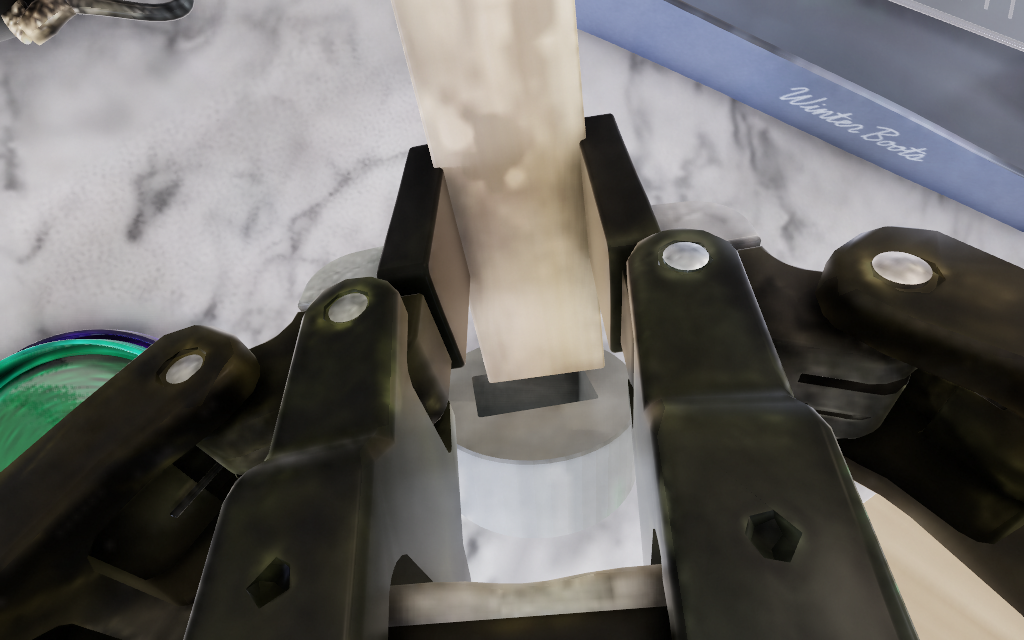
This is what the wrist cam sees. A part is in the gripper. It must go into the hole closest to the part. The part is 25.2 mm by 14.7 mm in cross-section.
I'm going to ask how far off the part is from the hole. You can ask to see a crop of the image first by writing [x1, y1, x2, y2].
[370, 10, 920, 560]
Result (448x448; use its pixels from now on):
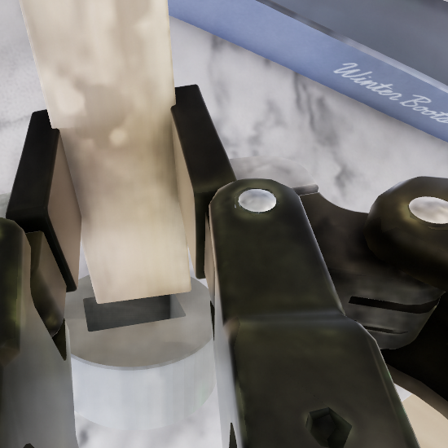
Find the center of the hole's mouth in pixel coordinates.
(132, 306)
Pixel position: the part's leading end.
(142, 281)
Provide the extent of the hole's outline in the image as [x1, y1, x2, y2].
[82, 285, 186, 332]
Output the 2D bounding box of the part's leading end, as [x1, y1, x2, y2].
[97, 260, 191, 305]
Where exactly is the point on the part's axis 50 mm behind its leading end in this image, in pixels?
(111, 97)
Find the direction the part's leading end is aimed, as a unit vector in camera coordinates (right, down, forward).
[0.17, 0.82, 0.55]
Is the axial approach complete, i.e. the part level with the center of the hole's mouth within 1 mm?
No
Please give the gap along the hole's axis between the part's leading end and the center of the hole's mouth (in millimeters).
7.0 mm
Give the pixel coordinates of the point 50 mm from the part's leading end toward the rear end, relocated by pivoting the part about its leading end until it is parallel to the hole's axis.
(132, 89)
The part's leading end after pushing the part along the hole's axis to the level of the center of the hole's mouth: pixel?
(143, 302)
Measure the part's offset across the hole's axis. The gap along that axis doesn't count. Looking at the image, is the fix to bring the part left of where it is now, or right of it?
The fix is to bring it left.
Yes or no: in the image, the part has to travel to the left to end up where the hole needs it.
Yes
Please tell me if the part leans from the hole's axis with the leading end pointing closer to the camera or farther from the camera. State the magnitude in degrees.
Farther, 7 degrees
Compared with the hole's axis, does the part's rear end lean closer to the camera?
Yes
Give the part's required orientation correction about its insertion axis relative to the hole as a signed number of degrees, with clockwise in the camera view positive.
-10°
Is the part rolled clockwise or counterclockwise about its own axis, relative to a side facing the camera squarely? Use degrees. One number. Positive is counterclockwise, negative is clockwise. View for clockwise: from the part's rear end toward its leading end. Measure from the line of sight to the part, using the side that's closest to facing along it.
-2
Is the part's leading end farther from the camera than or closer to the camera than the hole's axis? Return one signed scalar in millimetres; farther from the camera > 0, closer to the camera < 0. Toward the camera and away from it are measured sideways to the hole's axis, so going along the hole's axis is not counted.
1.8
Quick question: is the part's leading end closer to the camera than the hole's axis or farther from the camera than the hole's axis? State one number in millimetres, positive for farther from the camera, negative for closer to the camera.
1.8
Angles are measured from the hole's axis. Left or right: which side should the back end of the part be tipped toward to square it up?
Right
